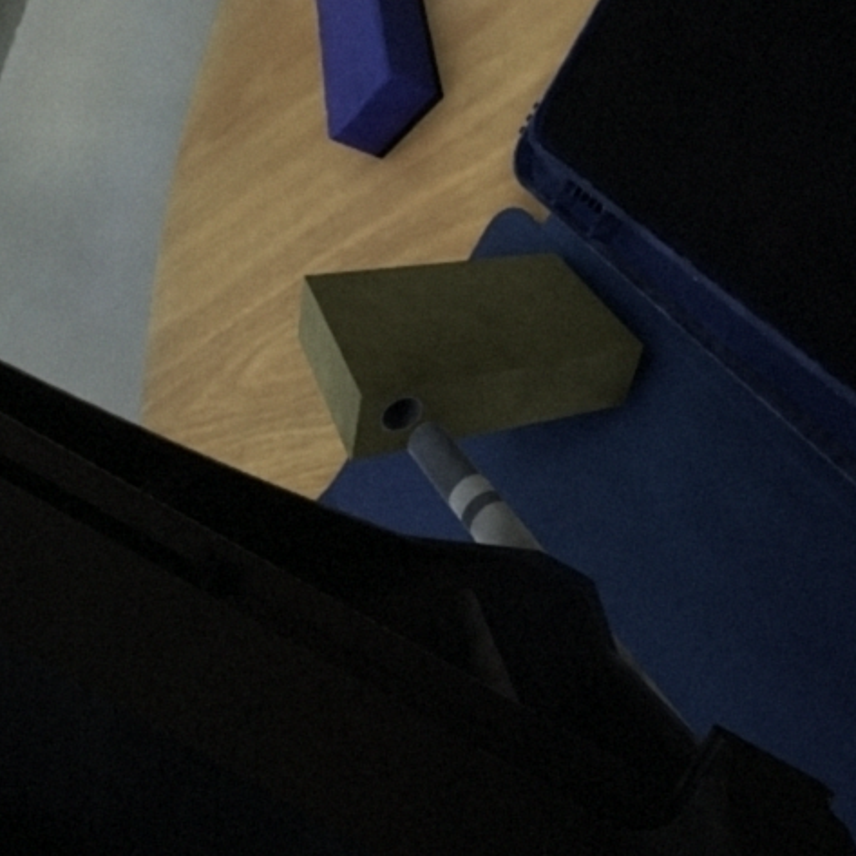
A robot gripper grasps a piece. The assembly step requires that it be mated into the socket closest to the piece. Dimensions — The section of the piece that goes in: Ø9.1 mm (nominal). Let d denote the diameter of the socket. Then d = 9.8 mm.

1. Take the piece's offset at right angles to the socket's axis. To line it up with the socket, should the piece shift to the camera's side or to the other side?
the other side
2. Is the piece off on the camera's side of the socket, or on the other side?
the camera's side
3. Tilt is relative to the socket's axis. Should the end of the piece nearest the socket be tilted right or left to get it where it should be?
right
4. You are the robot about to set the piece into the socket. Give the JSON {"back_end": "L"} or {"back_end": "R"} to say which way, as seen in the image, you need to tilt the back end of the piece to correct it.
{"back_end": "L"}
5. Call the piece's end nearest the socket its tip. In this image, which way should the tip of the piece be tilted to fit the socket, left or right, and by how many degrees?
Right, 8 degrees
